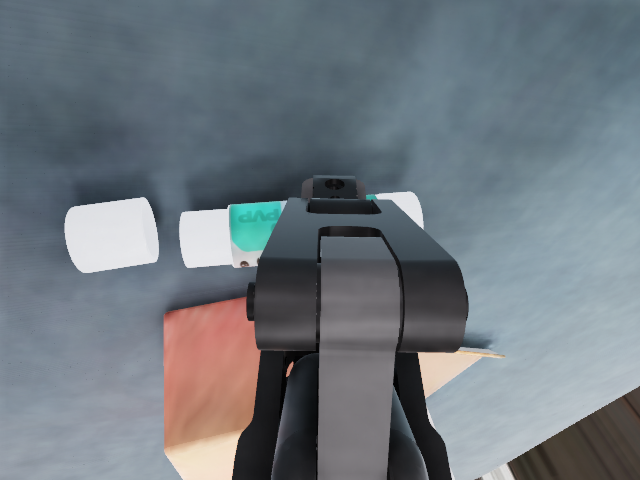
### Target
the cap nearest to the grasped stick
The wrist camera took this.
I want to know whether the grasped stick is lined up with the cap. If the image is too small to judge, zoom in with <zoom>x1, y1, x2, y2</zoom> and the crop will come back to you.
<zoom>130, 150, 310, 330</zoom>
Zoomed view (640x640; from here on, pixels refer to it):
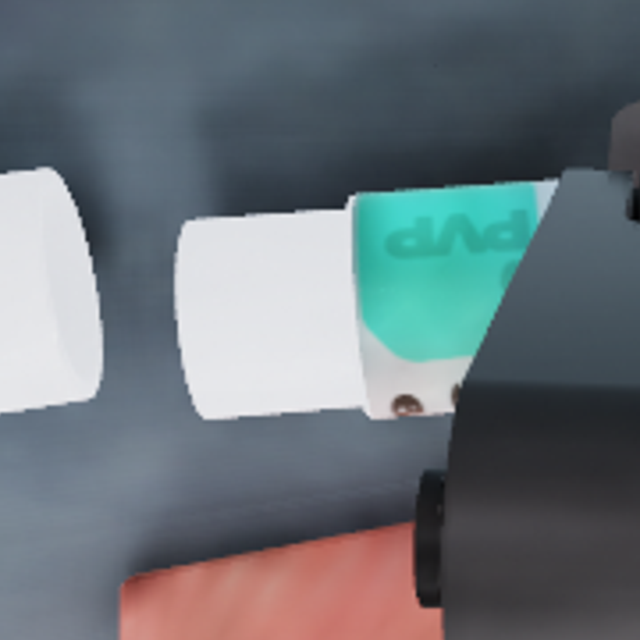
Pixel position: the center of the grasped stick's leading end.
[198, 319]
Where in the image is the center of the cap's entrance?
[72, 283]
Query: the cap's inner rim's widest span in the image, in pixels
203
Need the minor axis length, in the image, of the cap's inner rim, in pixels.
43
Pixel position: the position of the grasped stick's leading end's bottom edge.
[208, 418]
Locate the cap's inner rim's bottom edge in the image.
[89, 383]
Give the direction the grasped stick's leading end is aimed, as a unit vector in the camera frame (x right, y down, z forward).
[-0.99, 0.08, -0.11]
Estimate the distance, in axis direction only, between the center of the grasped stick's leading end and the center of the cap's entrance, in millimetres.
12
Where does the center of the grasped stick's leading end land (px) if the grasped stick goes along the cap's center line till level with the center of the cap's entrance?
[78, 338]
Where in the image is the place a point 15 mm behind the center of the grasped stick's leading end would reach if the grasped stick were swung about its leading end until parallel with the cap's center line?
[348, 296]
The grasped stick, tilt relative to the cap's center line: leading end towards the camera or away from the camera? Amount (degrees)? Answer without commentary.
4° away
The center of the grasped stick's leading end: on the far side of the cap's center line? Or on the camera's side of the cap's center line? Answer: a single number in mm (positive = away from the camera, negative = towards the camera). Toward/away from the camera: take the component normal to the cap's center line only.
-2
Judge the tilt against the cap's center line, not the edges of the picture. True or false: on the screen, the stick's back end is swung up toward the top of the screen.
False
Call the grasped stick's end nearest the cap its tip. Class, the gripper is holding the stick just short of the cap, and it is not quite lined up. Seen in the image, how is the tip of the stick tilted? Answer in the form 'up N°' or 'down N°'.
up 4°
